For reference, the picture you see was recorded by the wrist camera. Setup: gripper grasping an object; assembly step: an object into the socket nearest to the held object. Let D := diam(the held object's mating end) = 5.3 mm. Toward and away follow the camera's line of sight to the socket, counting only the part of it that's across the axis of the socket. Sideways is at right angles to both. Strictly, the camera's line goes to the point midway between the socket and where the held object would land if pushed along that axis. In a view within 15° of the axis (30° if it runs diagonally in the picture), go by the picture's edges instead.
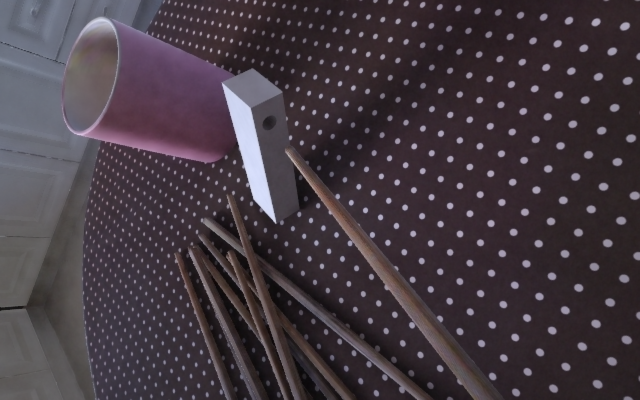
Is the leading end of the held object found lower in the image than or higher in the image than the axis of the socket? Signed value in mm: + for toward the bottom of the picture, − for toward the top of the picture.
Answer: 3.6
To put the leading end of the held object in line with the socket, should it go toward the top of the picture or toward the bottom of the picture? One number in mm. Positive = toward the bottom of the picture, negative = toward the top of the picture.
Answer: -3.6
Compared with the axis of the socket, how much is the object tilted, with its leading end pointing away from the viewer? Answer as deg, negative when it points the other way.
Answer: 6
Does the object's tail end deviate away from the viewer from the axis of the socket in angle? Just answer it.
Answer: No
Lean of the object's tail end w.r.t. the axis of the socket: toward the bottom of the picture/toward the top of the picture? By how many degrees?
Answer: Down, 6°
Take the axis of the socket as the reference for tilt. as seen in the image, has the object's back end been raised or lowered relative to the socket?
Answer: it's been lowered.
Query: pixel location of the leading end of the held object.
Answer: x=288, y=149
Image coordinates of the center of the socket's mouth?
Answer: x=269, y=122
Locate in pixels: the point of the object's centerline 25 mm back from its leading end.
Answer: x=311, y=177
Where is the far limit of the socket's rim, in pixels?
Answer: x=273, y=126
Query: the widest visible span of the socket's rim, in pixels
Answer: 17 px
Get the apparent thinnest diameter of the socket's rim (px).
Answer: 12 px
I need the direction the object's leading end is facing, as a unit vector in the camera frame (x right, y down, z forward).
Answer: [-0.49, -0.63, 0.60]
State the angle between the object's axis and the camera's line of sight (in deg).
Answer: 45°
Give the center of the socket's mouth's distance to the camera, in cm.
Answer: 23.7 cm
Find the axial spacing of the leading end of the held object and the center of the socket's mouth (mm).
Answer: 21.9 mm
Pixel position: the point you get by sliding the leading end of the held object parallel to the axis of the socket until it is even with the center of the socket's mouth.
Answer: x=266, y=128
